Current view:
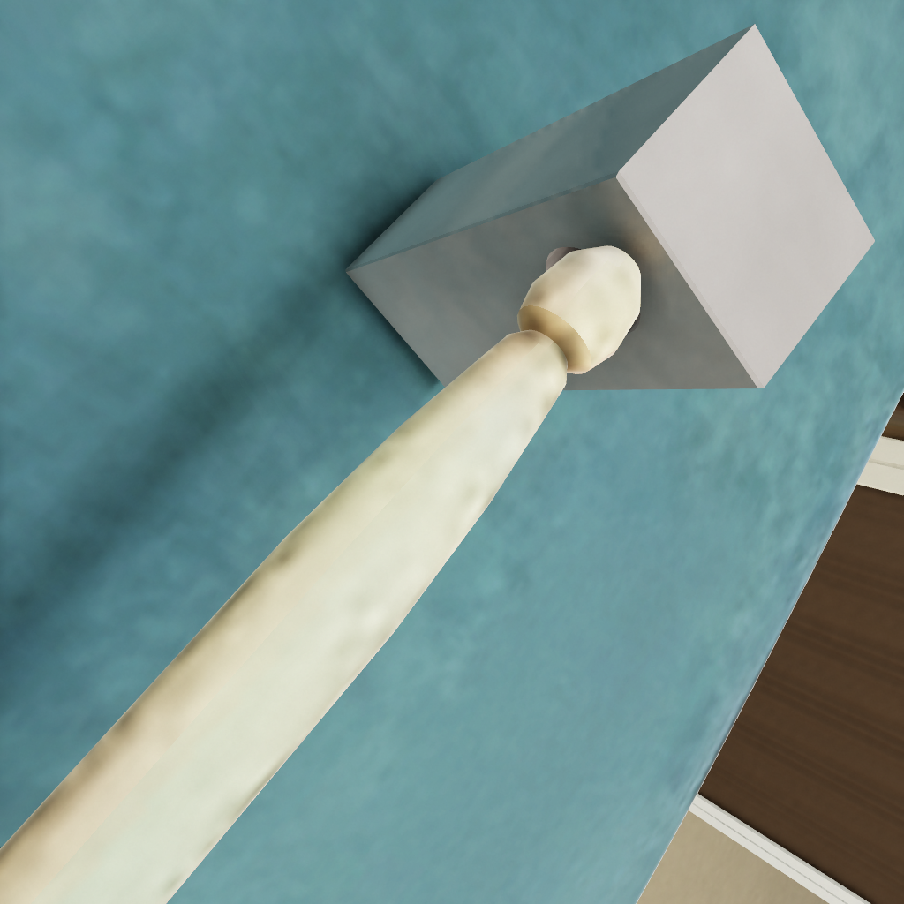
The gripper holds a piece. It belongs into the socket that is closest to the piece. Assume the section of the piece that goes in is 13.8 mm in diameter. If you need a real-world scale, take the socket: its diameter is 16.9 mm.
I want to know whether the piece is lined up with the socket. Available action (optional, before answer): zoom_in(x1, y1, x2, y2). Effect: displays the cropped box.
zoom_in(310, 40, 790, 520)
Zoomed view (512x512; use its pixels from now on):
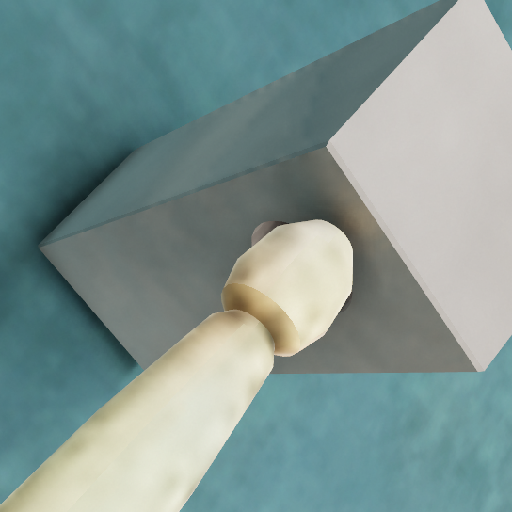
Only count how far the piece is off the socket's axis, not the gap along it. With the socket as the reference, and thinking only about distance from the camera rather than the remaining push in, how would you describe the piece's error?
Closer to the camera than the target
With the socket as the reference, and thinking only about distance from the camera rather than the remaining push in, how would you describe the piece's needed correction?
Further from the camera
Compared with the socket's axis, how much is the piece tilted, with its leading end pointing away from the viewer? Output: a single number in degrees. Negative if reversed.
1
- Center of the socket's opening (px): (300, 269)
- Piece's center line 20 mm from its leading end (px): (239, 343)
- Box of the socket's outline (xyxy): [251, 220, 352, 314]
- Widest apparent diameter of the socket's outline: 122 px
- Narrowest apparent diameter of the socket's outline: 64 px
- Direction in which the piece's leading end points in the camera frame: [0.63, -0.72, 0.30]
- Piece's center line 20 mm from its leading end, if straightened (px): (239, 344)
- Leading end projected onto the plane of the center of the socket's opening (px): (341, 227)
